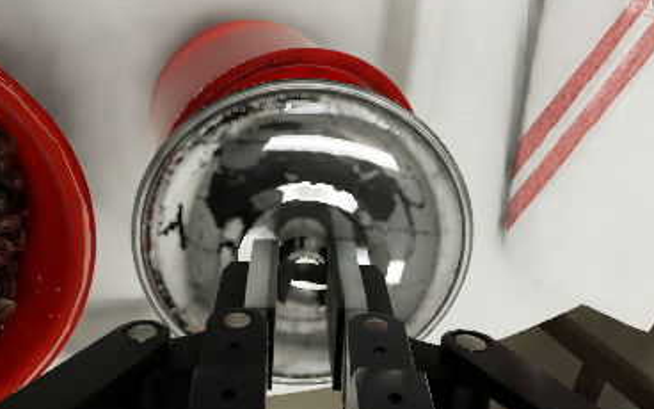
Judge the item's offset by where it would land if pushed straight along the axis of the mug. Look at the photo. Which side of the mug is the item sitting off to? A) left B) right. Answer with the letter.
A
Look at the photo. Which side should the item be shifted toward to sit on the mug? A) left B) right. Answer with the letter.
B
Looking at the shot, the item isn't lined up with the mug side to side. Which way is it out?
Left
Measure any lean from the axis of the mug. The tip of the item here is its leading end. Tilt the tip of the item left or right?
Left
